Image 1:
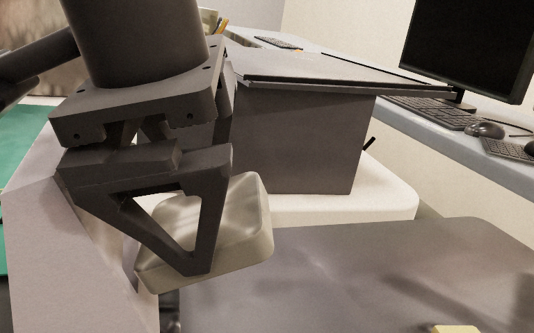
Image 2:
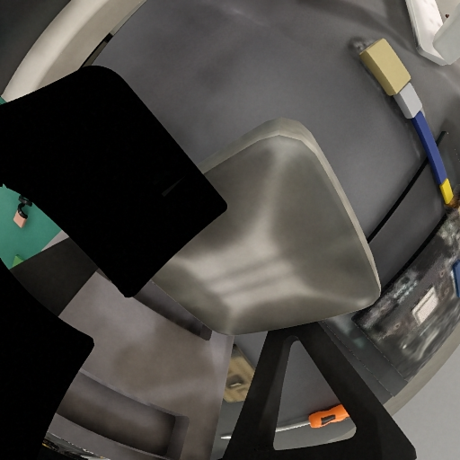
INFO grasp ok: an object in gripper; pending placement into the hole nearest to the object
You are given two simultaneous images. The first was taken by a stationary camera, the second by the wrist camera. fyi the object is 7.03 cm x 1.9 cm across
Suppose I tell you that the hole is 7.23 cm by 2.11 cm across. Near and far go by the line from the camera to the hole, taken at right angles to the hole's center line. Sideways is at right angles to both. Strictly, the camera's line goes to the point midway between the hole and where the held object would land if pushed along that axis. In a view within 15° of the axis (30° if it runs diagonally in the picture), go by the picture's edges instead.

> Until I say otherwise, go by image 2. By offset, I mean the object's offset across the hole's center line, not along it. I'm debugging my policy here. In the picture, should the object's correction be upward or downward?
Upward

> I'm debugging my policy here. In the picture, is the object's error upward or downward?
Downward

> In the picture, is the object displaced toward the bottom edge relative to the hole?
Yes

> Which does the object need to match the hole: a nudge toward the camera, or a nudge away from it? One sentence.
It needs a nudge toward the camera.

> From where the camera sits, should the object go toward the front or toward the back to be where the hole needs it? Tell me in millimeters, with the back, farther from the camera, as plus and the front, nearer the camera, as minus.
-3.9 mm

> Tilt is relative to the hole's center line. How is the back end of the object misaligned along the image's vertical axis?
Tilted down

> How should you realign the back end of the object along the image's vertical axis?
Tilt it up
